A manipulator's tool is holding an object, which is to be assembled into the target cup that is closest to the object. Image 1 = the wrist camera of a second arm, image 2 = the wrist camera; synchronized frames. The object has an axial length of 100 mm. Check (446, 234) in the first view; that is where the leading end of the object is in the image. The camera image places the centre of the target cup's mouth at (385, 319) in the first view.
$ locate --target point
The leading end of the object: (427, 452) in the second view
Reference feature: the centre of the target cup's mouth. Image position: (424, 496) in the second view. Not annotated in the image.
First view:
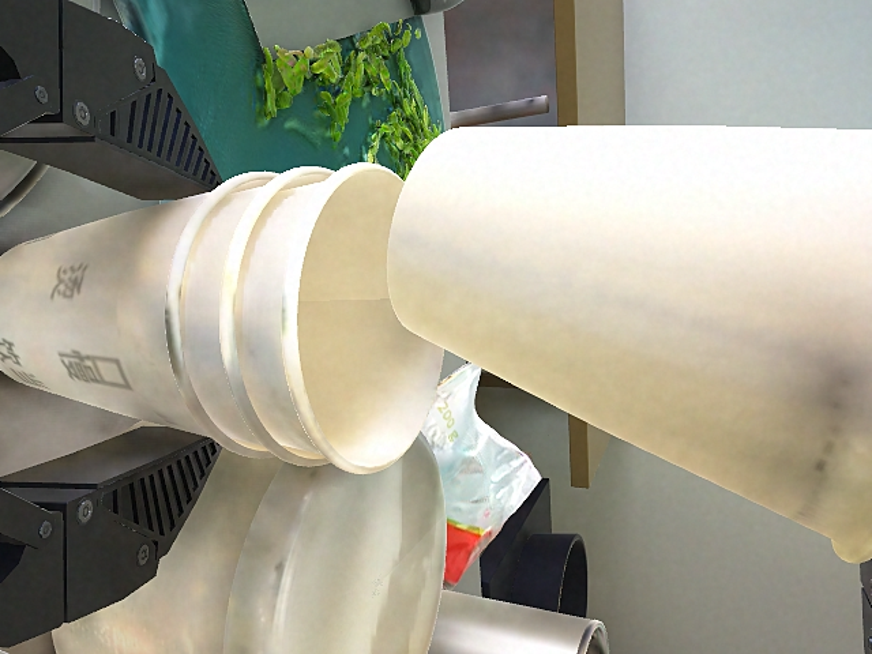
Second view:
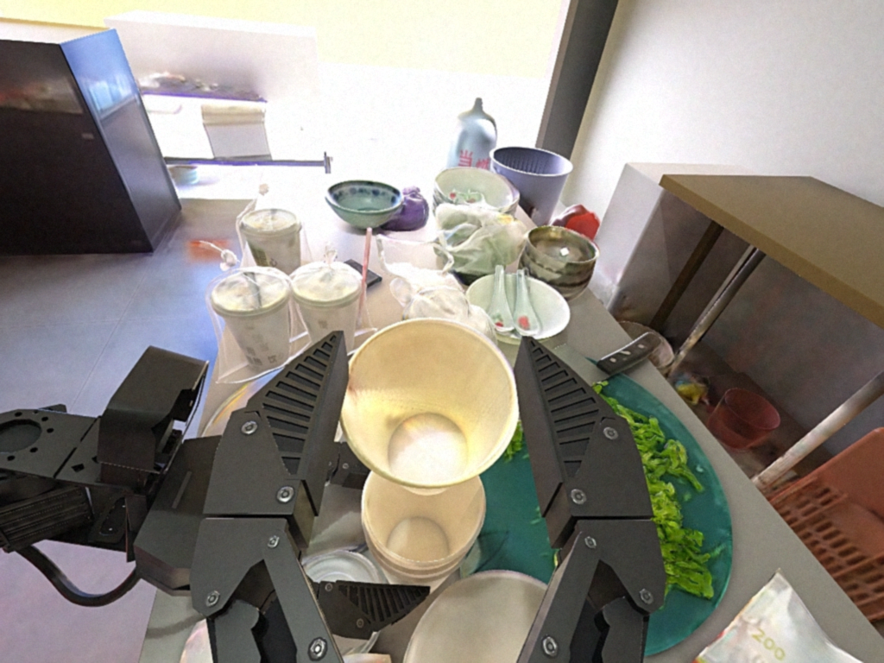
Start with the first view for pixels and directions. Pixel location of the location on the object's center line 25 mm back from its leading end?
(537, 257)
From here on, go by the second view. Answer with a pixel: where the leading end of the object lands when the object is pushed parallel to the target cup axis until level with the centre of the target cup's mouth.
(425, 465)
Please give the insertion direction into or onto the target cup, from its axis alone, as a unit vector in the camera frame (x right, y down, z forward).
[-0.10, 0.74, 0.67]
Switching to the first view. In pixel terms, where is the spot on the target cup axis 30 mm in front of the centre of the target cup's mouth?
(494, 319)
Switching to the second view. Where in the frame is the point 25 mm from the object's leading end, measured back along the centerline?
(427, 441)
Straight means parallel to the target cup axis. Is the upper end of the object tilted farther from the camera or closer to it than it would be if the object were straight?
closer
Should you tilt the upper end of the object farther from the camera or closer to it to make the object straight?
farther
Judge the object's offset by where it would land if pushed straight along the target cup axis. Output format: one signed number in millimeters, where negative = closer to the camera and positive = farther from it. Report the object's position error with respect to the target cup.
21.2
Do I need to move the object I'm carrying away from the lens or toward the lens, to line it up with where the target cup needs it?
I need to move it toward the lens.
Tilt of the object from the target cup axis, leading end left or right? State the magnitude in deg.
2° right
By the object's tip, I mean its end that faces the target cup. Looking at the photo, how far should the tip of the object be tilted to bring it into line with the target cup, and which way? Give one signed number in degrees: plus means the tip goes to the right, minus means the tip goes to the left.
-2°
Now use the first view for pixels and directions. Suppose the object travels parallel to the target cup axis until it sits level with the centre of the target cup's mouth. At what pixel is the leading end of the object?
(387, 238)
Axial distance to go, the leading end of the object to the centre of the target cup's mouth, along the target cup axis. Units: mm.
16.8 mm
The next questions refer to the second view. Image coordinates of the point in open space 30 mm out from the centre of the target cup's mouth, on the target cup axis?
(428, 473)
